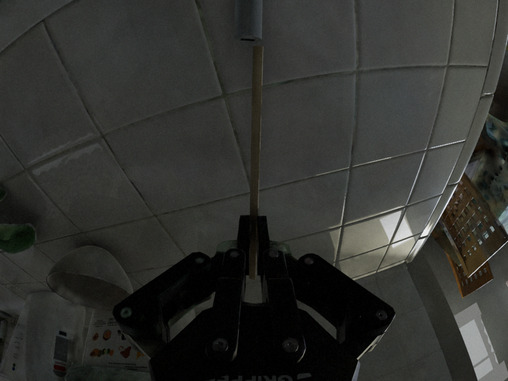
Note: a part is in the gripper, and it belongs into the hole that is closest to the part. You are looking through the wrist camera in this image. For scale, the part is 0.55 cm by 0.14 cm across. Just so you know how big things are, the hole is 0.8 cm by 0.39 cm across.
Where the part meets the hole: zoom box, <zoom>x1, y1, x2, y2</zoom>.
<zoom>220, 10, 320, 110</zoom>
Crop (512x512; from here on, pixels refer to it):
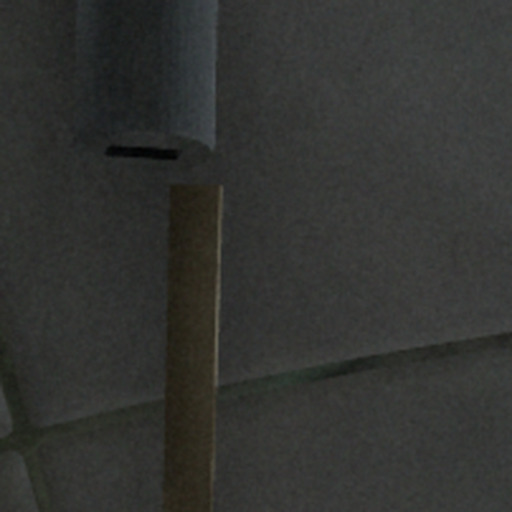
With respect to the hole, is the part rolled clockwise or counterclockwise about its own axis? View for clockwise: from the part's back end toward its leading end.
counterclockwise
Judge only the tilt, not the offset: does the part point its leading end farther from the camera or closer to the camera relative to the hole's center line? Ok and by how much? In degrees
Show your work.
If it were straight, the part would be seen about 74° from end-on
It's seen about 86° from end-on
Its back end leans 86 - 74 = 12° farther from the camera, so its leading end points closer to the camera
Answer: closer, 12°
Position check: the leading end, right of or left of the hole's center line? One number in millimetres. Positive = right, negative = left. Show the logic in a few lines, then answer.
Leading end at (195, 184), hole at (143, 152)
Gap along the axis ≈ 3.8 mm
Pushed straight in, it lands at (196, 151)
Its miss has a component of 53.5 px right
Scale that way ≈ 9.51 px/mm
Offset = 53.5 / 9.51 = 5.6 mm
Answer: +5.6
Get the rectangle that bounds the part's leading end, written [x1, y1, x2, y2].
[168, 184, 223, 185]
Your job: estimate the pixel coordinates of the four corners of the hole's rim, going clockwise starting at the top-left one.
(108, 145), (183, 150), (176, 160), (103, 155)
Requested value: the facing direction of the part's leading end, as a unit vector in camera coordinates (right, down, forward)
[0.02, -0.88, -0.47]
